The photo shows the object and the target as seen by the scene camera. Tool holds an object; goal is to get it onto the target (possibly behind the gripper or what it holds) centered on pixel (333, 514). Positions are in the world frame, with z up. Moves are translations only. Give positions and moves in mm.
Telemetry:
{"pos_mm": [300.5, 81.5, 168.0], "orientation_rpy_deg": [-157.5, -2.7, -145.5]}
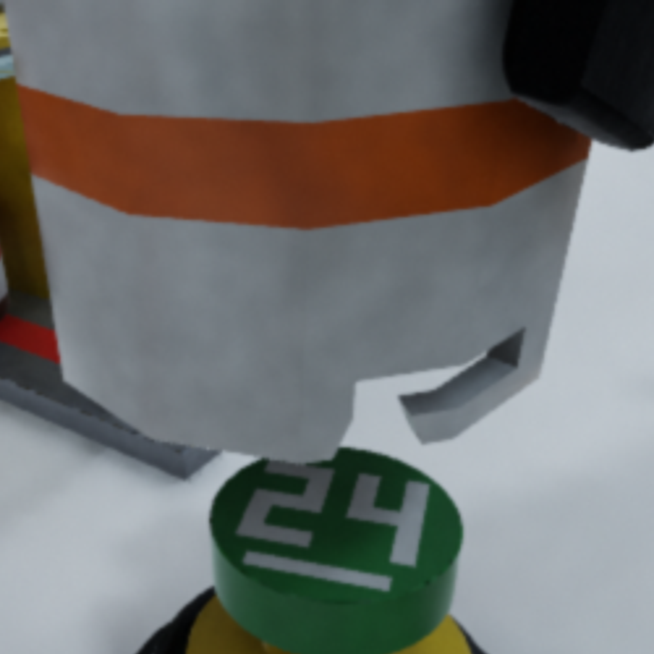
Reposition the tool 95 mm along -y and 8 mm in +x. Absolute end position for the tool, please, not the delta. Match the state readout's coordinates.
[308.5, -13.5, 168.0]
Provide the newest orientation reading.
[-157.5, -2.7, -145.5]
